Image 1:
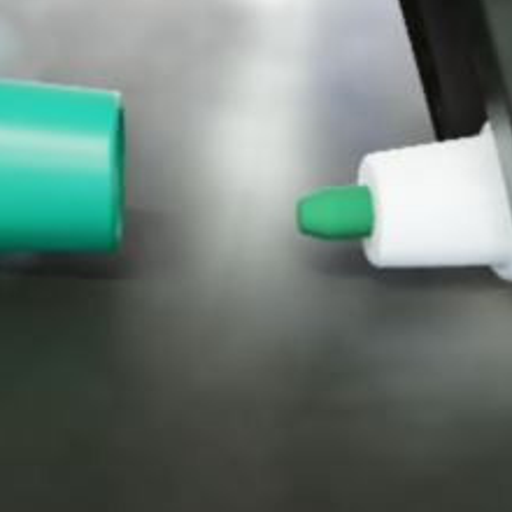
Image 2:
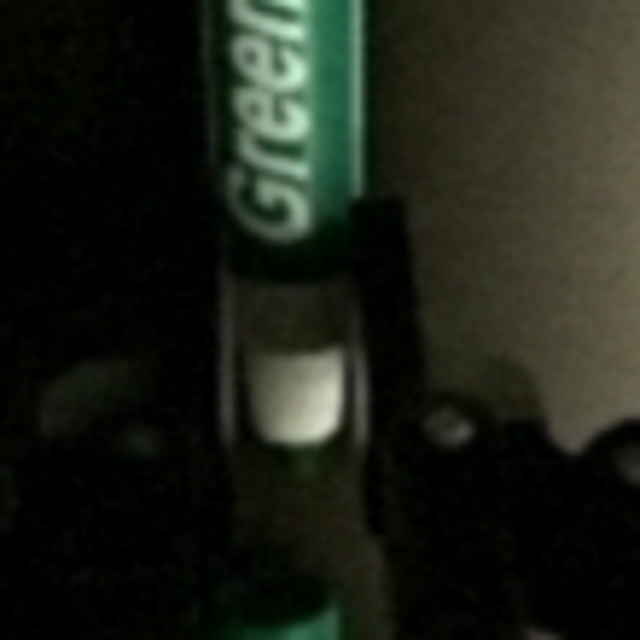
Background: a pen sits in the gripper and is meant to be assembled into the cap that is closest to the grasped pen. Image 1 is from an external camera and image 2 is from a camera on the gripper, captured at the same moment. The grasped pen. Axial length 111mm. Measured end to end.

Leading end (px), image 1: x=297, y=216
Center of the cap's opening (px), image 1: x=119, y=171
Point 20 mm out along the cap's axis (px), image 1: x=320, y=177
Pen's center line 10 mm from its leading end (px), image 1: x=397, y=208
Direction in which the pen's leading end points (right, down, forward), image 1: [-1.00, 0.05, -0.05]
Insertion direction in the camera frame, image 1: [-1.00, -0.03, -0.04]
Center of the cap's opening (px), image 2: x=273, y=598
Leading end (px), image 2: x=298, y=470
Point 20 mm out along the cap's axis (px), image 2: x=271, y=463
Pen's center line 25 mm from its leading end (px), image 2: x=291, y=297
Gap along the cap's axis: 0.0174 m
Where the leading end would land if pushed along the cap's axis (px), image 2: x=299, y=585
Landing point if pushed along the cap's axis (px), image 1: x=116, y=211
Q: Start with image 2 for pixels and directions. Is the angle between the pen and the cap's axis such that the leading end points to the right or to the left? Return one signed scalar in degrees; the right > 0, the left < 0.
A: 1
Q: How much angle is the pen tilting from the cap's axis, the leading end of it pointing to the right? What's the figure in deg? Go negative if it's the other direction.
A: 1
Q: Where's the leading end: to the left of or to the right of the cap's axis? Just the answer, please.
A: Right
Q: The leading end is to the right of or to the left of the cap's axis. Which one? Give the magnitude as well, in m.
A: 0.0035 m right
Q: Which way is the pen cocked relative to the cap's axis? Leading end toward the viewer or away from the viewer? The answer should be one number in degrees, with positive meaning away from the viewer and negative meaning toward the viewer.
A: 5
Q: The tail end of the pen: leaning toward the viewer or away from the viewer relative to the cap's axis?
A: Toward
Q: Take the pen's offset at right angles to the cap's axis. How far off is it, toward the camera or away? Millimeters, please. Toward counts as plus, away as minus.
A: -3.1 mm
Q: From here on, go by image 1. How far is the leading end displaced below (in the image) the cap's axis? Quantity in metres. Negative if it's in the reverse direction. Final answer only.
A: 0.0039
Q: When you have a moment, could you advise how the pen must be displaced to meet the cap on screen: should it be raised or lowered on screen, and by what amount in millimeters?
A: Raised, 3.9 mm
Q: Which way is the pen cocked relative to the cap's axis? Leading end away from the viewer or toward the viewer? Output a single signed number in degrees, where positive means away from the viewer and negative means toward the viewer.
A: 0
